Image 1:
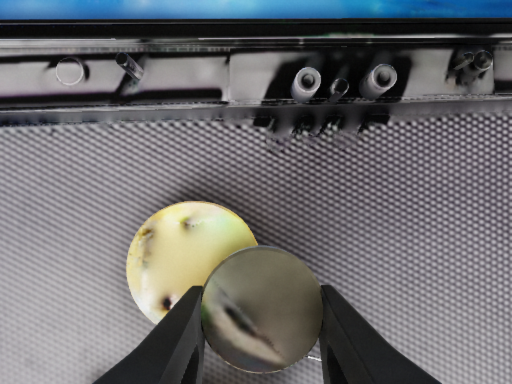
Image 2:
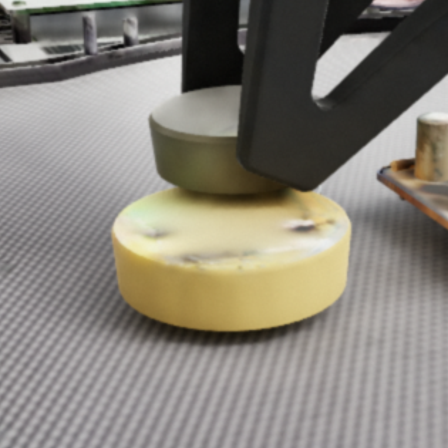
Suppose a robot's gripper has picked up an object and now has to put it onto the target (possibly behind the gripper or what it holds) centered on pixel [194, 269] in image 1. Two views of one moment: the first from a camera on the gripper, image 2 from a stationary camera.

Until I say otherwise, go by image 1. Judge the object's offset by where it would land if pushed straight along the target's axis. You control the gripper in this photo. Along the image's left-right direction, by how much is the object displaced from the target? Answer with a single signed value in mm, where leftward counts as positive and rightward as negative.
-19.2 mm
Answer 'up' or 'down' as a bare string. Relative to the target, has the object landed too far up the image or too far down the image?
down
